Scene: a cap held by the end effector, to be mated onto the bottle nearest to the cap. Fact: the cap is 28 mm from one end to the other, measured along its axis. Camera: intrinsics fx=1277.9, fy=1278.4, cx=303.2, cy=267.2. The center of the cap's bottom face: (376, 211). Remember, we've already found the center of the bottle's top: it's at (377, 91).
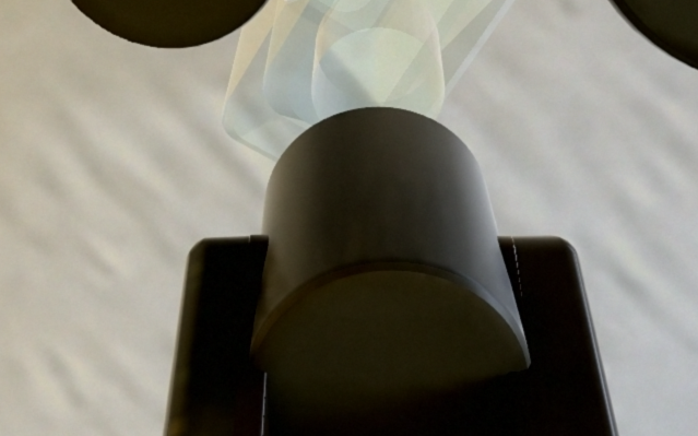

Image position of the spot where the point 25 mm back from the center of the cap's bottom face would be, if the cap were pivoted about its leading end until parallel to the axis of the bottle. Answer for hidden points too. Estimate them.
(377, 386)
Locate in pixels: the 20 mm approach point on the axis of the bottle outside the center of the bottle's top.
(379, 190)
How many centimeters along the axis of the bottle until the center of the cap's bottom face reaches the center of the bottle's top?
1.48 cm
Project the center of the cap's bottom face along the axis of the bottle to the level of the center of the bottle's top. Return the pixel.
(375, 137)
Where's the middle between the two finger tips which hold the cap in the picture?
(379, 326)
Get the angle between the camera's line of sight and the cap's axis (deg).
26°
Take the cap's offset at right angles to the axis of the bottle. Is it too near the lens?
No
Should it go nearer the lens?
Yes
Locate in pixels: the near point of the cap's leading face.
(374, 106)
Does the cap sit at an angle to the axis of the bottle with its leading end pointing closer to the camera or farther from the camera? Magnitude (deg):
farther, 2°
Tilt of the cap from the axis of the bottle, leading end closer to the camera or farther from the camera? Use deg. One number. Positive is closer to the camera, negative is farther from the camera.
-2
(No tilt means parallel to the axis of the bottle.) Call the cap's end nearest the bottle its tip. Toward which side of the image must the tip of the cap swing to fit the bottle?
Right
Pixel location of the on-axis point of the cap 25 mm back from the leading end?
(387, 373)
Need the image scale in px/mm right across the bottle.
10.7
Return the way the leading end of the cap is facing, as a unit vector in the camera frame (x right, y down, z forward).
[0.02, -0.48, 0.88]
